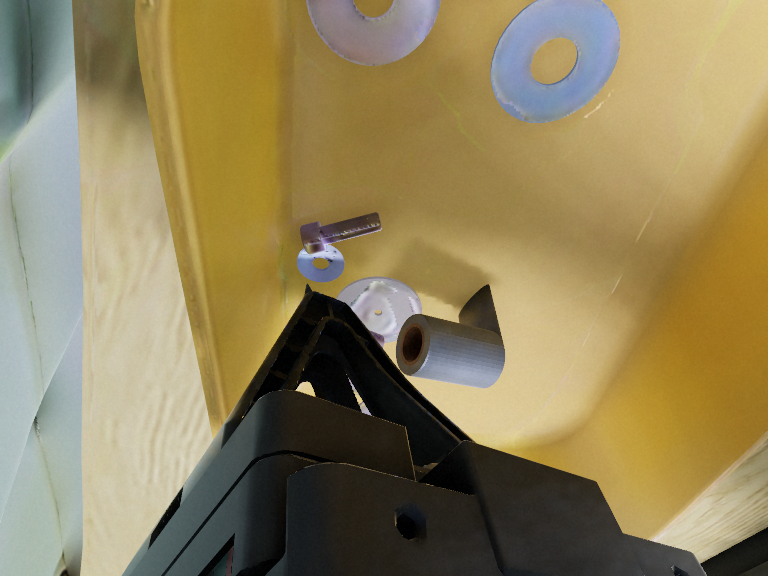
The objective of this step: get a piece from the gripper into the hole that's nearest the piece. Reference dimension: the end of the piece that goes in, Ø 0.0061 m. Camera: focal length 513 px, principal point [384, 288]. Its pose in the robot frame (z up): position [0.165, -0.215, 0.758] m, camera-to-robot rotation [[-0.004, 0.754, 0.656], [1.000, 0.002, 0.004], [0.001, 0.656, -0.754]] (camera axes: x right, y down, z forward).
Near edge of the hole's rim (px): [421, 346]
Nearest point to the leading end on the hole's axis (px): [392, 340]
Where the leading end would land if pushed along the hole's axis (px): [399, 348]

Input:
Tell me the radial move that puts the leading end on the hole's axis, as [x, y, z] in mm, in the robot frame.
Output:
[-5.4, 3.7, 3.1]
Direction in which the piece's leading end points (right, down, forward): [0.83, 0.34, 0.45]
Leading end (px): [380, 344]

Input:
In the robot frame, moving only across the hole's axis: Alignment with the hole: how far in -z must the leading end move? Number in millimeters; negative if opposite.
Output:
-3

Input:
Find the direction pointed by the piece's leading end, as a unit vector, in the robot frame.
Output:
[0.55, 0.83, -0.12]

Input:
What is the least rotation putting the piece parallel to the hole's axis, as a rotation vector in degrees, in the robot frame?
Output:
[-4, 3, 5]
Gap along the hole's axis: 7 mm

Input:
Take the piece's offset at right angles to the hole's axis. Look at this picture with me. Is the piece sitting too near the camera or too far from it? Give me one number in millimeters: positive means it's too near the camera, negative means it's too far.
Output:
-7 mm
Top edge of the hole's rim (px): [415, 326]

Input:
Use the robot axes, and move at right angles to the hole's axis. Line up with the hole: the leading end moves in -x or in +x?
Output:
-x
